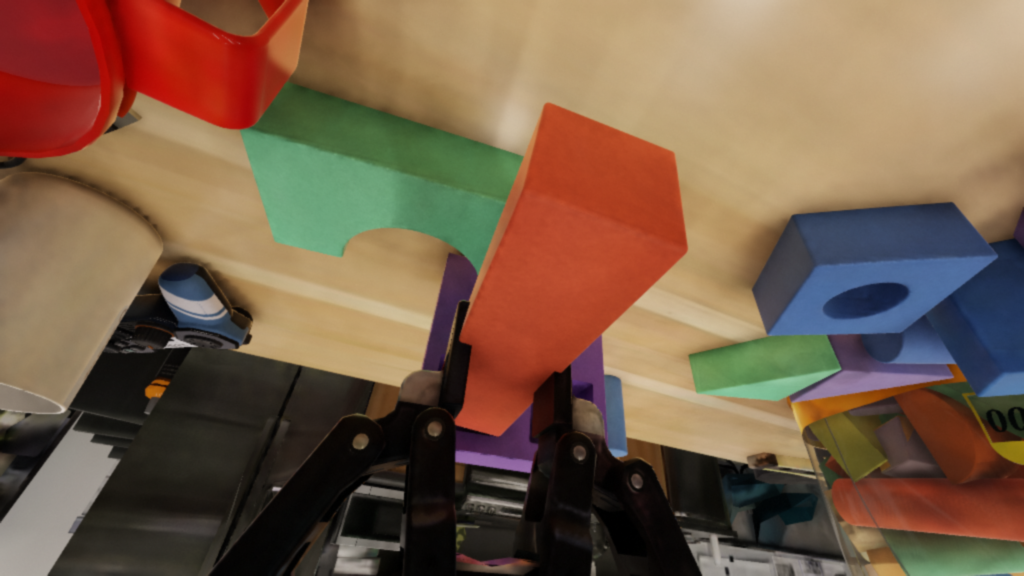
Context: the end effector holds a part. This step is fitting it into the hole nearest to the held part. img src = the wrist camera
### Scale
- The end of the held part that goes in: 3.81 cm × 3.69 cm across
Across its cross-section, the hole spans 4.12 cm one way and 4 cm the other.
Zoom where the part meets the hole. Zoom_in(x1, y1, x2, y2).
zoom_in(370, 170, 670, 470)
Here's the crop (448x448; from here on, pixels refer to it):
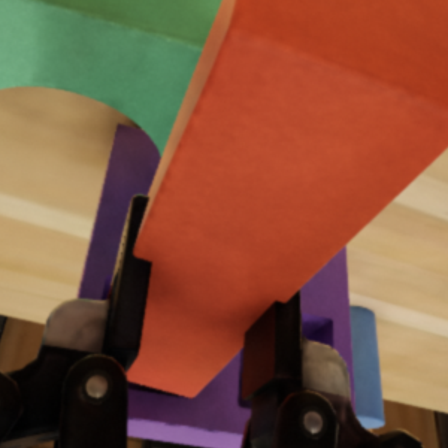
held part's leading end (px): [155, 332]
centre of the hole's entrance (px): [149, 334]
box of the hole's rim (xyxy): [84, 273, 205, 399]
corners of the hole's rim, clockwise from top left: [106, 273], [205, 293], [195, 399], [84, 381]
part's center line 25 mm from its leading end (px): [171, 306]
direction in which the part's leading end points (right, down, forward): [-0.29, 0.55, 0.79]
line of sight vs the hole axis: 21.0°
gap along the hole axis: 1.18 cm
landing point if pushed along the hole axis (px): [148, 342]
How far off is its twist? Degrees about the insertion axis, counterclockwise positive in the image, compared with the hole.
-6.0
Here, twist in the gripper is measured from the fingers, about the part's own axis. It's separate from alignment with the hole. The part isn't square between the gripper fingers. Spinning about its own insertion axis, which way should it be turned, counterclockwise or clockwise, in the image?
counterclockwise
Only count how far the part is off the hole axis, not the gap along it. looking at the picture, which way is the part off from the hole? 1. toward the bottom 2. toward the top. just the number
1
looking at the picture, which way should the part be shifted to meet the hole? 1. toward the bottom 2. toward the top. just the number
2
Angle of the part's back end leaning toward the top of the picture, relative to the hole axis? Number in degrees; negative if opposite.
+1.2
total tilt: 1.3°
